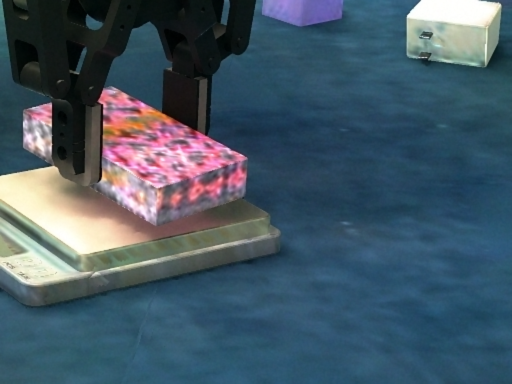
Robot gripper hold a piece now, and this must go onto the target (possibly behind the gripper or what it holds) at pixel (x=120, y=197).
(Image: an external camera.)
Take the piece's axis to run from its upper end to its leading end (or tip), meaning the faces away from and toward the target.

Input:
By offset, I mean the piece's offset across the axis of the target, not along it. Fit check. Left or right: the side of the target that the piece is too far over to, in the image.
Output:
Right
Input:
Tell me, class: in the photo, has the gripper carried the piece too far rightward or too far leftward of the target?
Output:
It has carried it too far rightward.
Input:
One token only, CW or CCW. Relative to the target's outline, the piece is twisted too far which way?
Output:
CCW
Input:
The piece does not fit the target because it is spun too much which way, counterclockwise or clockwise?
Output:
counterclockwise
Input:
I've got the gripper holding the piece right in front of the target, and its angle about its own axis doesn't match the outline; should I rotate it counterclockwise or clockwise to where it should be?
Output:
Rotate it 12° clockwise.
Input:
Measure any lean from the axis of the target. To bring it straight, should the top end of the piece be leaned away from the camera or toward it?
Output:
Lean it 4 degrees away from the camera.
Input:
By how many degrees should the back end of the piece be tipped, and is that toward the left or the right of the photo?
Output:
5°, toward the left.
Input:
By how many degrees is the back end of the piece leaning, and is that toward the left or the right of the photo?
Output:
5°, toward the right.
